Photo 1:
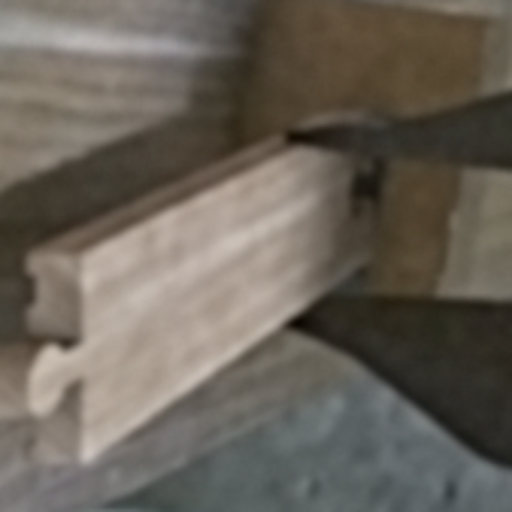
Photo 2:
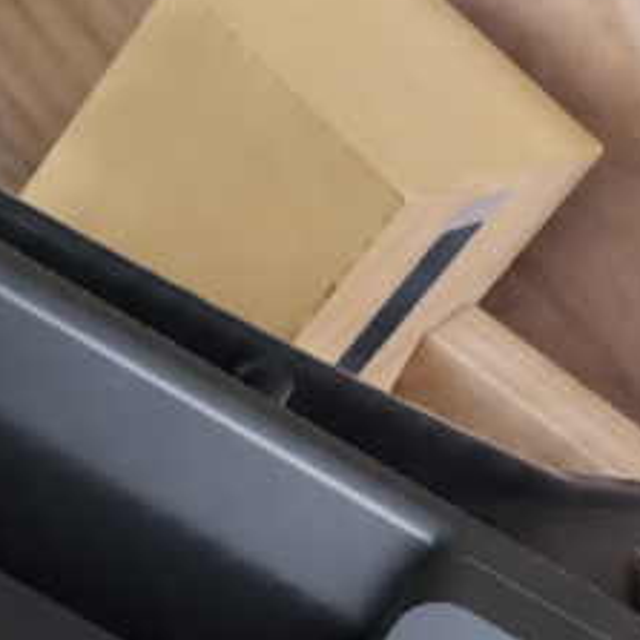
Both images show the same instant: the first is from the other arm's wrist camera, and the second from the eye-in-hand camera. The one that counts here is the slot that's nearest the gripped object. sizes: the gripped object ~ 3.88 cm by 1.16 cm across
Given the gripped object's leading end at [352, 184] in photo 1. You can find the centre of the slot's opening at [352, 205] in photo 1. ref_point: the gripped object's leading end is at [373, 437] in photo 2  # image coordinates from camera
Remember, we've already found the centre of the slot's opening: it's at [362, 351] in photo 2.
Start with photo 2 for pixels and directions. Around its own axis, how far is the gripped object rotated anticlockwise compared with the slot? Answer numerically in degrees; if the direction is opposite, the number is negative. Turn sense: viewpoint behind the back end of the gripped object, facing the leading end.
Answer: 10

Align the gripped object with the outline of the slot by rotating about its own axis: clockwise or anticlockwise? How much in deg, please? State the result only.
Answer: clockwise, 10°

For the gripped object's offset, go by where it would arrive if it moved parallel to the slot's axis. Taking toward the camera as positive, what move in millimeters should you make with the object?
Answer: 2 mm

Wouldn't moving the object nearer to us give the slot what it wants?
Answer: Yes

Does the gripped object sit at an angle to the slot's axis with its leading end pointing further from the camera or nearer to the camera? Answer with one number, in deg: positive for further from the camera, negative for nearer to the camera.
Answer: 1

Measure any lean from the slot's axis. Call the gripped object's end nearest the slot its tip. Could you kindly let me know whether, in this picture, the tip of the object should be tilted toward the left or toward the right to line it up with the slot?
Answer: The tip should be tilted toward the right.

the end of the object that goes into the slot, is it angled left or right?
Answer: left
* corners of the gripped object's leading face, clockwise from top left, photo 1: [329, 110], [373, 109], [374, 258], [330, 259]
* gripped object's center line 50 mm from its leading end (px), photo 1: [274, 229]
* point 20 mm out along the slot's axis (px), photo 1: [329, 213]
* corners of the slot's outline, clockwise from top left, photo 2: [442, 232], [485, 219], [290, 456], [240, 481]
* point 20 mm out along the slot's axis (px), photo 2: [485, 473]
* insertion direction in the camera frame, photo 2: [-0.71, -0.68, 0.21]
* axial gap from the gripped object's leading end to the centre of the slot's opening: 8 mm
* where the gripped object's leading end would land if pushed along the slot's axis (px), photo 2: [327, 391]
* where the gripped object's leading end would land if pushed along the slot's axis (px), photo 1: [361, 181]

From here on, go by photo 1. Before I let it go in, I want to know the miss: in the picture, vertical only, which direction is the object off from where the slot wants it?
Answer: Up

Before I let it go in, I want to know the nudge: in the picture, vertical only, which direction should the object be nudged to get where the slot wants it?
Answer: Down
